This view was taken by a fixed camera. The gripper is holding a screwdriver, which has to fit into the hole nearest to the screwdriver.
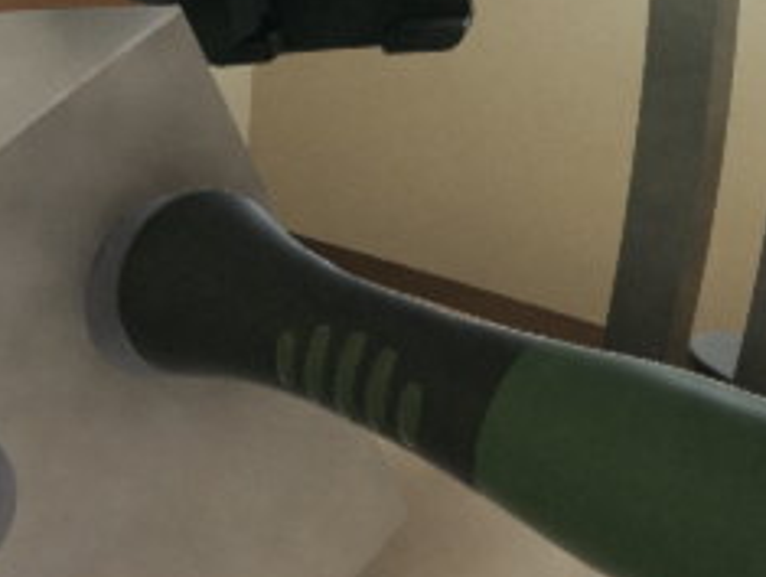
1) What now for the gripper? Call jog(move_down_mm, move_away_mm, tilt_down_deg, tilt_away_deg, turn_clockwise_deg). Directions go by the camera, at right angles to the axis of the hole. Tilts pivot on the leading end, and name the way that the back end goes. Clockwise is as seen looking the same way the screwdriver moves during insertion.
jog(1.8, 2.4, 0, -1, 0)
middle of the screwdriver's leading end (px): (183, 276)
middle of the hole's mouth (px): (167, 289)
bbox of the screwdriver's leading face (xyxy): [106, 186, 252, 362]
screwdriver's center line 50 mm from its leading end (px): (696, 495)
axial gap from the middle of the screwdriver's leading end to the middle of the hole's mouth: 0.44 cm
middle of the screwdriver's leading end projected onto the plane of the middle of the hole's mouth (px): (157, 265)
